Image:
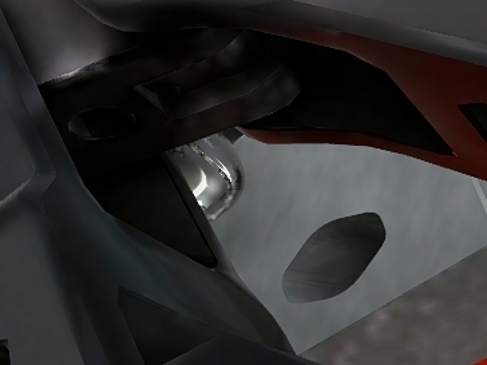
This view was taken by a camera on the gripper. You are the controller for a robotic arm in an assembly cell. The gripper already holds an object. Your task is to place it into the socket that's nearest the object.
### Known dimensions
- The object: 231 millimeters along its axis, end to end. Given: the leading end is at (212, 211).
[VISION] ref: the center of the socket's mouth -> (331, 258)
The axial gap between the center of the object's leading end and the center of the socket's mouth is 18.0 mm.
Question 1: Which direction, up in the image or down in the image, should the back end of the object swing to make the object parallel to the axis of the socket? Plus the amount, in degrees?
Down, 16°

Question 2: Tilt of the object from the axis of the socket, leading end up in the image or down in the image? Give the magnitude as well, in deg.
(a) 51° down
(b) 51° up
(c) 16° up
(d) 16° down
d

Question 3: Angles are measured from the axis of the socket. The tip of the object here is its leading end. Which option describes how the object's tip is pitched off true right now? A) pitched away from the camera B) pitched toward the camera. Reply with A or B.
A

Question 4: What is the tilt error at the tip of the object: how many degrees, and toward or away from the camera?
9° away from the camera

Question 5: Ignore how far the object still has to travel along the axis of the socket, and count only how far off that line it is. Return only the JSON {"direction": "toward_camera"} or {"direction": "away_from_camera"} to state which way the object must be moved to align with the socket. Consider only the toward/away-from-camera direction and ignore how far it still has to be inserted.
{"direction": "toward_camera"}

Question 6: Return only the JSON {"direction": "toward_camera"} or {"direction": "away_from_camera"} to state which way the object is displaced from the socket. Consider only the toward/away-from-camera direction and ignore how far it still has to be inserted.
{"direction": "away_from_camera"}

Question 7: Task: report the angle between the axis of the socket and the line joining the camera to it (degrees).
39°

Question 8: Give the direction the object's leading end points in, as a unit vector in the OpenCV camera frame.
[0.51, 0.47, 0.72]

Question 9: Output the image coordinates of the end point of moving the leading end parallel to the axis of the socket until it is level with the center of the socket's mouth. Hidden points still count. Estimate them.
(285, 227)
